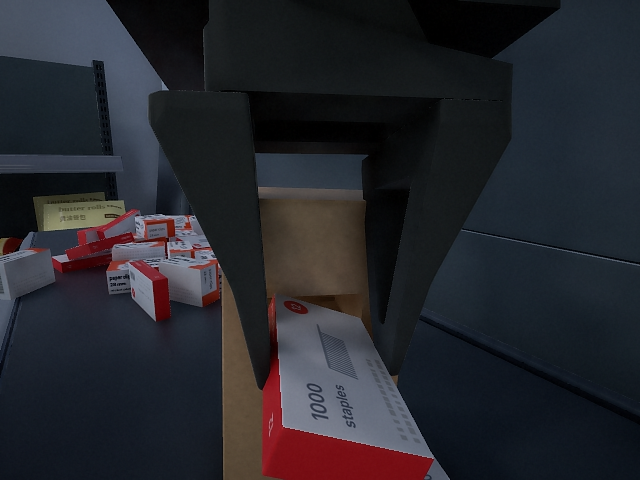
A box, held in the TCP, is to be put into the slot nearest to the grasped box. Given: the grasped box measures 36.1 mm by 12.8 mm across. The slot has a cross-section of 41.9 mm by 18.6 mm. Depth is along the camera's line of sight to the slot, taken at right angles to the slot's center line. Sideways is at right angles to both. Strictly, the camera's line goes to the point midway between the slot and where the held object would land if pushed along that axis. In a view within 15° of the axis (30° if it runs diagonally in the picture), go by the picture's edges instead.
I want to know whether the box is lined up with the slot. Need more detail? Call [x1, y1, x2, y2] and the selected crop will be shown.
[190, 170, 500, 480]
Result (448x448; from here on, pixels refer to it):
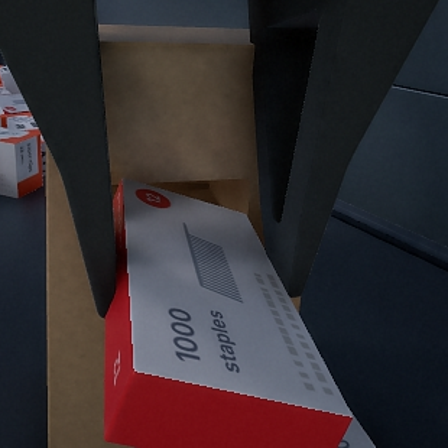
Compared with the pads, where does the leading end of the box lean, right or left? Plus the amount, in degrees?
right, 1°
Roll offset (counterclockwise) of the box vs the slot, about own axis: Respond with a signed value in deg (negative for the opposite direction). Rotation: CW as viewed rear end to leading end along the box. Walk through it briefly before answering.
Across its leading end, its midline runs from (113, 198) to (237, 233)
Matched to the slot, that would run from (109, 217) to (242, 215)
So it's rolled about 18° clockwise
=> -18
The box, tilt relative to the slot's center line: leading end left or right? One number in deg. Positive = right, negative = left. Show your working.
Leading end at (177, 216)
50 mm back along its center line: (211, 347)
If it were straight, that would be at (240, 337)
The difference has a component of 30.1 px left
At about 5.61 px/mm, that's 30.1 / 5.61 = 5.4 mm
Its rear end leans asin(5.4 / 50) = 6° that way, so its leading end points right
=> +6
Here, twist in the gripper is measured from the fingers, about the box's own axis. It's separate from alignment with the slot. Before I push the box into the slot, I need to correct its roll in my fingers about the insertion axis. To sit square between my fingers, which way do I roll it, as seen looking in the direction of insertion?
Counterclockwise
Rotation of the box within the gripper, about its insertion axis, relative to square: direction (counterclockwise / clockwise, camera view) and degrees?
clockwise, 20°
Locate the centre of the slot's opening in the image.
(176, 213)
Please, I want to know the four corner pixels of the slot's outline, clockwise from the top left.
(99, 185), (250, 178), (245, 239), (98, 250)
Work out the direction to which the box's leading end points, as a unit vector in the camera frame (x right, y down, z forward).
[-0.14, -0.26, 0.95]
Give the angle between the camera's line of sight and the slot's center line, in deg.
29°
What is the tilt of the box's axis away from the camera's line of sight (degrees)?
28°
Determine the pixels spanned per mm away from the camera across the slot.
3.3
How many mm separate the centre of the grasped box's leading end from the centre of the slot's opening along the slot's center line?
2.1 mm
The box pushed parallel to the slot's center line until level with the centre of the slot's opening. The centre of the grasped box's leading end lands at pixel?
(175, 213)
